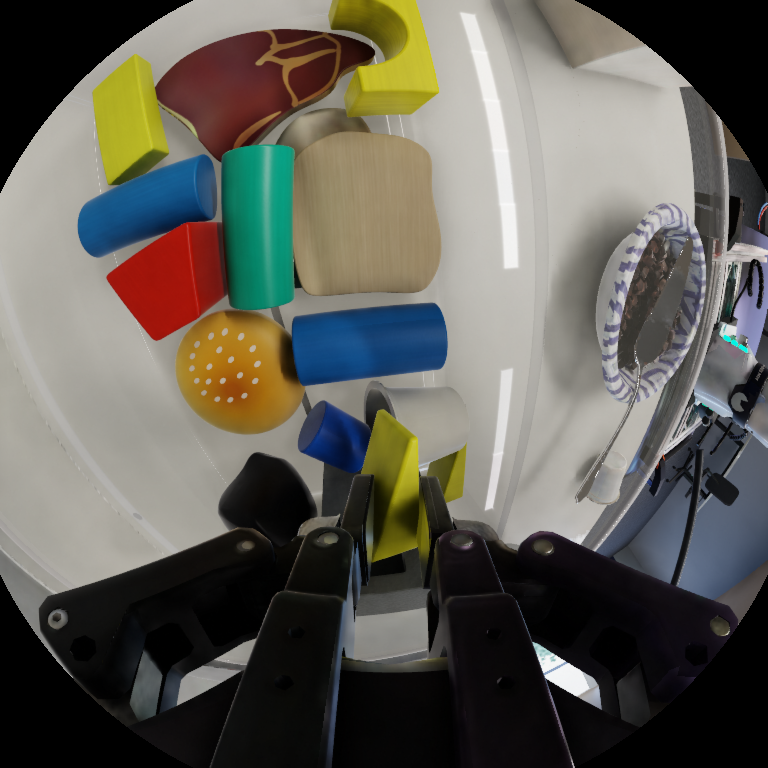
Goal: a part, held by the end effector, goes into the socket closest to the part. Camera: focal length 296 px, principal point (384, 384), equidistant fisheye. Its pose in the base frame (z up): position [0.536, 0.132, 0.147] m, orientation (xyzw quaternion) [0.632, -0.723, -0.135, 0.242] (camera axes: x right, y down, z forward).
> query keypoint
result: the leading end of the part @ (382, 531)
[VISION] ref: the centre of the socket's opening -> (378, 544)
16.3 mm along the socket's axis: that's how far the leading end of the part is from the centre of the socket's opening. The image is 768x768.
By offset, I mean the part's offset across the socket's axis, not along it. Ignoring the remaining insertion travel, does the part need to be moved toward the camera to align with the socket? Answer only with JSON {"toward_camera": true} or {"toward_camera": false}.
{"toward_camera": false}

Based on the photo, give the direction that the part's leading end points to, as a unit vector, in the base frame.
[-0.96, 0.04, 0.28]

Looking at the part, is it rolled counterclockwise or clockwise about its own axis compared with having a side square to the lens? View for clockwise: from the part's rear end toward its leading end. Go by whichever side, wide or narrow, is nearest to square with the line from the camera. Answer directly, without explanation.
Counterclockwise

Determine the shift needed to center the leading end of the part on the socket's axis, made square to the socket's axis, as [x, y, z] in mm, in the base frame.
[0.0, 2.8, -2.8]

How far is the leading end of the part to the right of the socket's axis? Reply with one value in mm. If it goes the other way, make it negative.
+2.8

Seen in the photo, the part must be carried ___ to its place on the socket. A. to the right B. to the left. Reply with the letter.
B

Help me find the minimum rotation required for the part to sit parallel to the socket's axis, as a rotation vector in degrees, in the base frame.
[0, -16, 2]

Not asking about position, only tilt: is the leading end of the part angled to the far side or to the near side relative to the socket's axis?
Near side

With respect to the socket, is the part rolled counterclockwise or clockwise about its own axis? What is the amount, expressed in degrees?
Counterclockwise, 16 deg
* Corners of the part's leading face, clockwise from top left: (349, 516), (391, 504), (420, 547), (370, 564)
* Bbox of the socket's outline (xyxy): [353, 514, 406, 578]
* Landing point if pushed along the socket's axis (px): (385, 548)
